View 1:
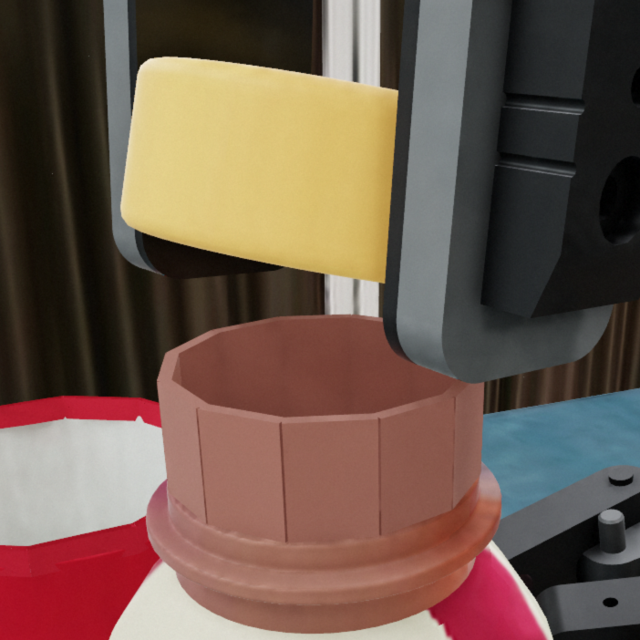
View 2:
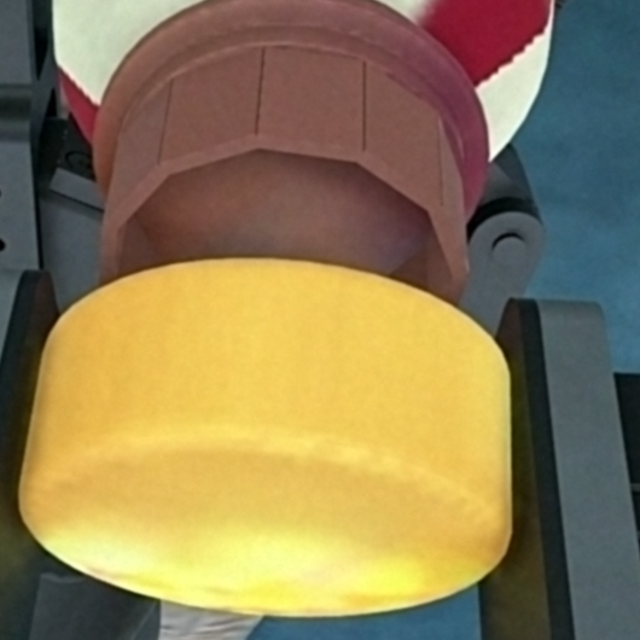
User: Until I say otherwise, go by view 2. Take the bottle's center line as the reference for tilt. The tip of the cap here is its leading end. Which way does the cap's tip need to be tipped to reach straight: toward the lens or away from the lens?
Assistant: Away from the lens, by 14.1°.
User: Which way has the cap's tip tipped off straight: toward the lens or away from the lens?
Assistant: Toward the lens, by 14.1°.
